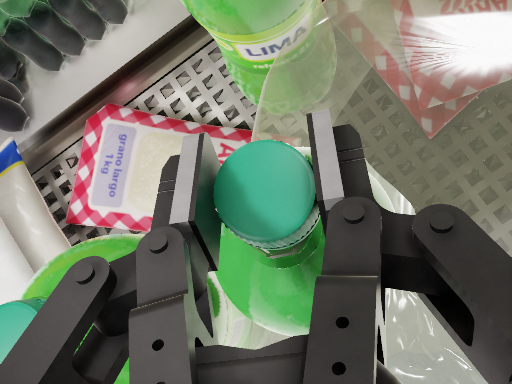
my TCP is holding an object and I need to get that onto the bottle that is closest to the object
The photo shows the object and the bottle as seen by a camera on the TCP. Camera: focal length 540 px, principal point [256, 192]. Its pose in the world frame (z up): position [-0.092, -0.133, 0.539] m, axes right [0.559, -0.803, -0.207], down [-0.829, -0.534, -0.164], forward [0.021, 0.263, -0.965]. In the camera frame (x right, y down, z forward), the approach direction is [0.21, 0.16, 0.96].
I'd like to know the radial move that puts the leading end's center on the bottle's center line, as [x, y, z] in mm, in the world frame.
[-6.0, 2.5, 0.0]
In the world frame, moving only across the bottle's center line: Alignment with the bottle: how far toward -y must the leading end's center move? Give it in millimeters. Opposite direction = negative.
-2
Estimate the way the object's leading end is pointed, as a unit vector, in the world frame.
[-0.03, -0.01, -1.00]
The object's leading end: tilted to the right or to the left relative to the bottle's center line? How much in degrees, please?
0°
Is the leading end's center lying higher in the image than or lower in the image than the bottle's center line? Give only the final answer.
Higher
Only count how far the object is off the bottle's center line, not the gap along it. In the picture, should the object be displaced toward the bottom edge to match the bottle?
Yes
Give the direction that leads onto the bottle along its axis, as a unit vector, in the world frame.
[0.00, 0.00, -1.00]
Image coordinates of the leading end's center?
[273, 199]
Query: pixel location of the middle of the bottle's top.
[273, 222]
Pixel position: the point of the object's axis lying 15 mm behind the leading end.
[264, 190]
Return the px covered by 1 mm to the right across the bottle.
2.7
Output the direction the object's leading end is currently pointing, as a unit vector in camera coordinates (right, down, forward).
[0.20, 0.20, 0.96]
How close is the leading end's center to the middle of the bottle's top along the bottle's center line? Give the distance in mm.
Can't tell exactly from nearly end-on: about 23 to 44 mm. A look from the side would help.
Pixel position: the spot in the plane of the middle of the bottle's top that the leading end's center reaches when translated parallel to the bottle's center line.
[288, 212]
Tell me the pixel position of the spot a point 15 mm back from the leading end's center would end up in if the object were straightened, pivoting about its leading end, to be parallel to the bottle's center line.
[263, 191]
